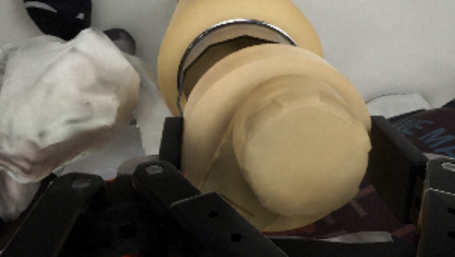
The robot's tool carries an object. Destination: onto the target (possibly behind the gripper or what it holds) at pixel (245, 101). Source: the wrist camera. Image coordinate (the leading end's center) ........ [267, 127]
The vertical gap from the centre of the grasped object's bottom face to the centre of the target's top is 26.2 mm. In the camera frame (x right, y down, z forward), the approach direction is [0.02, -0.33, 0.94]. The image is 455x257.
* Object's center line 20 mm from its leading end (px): [278, 150]
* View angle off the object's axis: 27°
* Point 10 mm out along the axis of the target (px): [247, 110]
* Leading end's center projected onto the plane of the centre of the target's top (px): [261, 101]
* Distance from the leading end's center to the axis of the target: 7.2 mm
